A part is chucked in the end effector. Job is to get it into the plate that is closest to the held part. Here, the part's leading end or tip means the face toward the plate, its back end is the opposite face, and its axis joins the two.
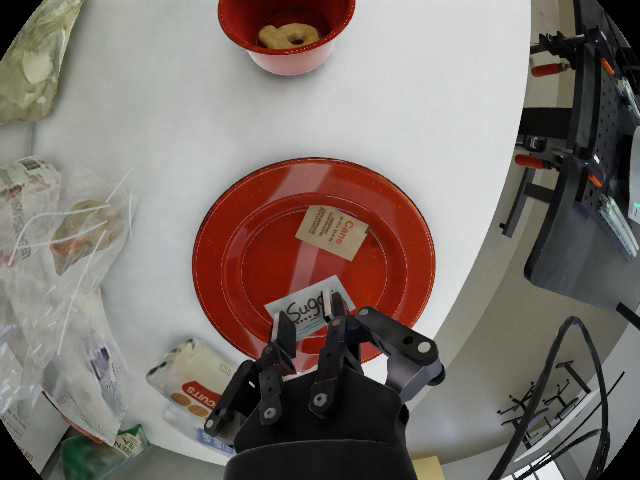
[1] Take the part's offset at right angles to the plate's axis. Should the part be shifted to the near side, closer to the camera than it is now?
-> No

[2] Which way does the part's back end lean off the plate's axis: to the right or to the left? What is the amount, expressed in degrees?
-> left, 4°

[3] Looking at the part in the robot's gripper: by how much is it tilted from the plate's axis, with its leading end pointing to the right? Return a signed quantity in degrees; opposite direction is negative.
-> 4

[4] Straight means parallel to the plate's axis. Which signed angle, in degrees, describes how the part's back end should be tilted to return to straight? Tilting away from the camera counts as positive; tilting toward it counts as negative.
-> +8°

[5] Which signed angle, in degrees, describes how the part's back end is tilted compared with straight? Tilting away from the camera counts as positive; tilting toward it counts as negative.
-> -8°

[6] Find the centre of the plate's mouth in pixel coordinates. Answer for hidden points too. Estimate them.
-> (309, 290)

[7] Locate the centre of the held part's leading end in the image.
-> (310, 309)

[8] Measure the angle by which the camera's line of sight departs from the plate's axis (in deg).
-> 32°

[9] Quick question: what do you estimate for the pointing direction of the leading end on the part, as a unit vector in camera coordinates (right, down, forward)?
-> [0.03, -0.23, 0.97]

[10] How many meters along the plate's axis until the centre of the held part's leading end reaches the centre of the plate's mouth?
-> 0.0534 m

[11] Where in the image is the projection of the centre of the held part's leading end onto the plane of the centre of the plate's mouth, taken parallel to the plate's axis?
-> (309, 277)
